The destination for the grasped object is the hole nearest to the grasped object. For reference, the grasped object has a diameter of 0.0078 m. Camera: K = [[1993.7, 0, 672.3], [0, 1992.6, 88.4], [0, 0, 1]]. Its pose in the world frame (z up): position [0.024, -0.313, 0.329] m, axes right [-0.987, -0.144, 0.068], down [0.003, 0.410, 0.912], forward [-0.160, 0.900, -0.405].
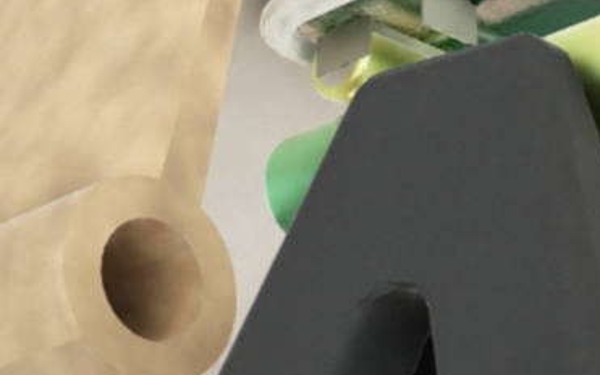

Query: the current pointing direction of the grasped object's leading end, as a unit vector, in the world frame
[0.70, 0.71, -0.01]
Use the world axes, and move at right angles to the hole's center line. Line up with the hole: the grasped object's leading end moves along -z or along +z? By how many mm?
0.4 mm +z
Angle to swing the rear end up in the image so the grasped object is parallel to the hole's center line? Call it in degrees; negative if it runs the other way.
1
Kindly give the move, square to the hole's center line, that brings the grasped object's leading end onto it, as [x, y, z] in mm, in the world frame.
[-2.0, 2.0, 0.4]
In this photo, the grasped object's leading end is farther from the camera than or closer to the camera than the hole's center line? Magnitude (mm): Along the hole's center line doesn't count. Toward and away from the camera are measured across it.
2.2 mm closer
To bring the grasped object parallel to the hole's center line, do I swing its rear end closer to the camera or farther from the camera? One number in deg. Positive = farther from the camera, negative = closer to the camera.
0
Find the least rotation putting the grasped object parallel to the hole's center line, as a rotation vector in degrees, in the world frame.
[1, -1, 1]
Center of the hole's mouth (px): [153, 279]
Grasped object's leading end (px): [296, 197]
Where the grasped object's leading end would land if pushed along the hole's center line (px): [121, 265]
